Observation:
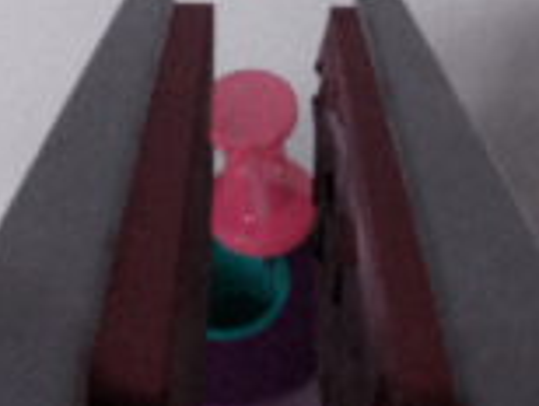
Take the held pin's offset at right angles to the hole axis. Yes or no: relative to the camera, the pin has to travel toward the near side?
No
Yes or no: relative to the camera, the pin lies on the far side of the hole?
No
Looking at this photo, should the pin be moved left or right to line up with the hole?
It should be moved left.
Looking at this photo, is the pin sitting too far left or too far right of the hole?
It's sitting too far right.
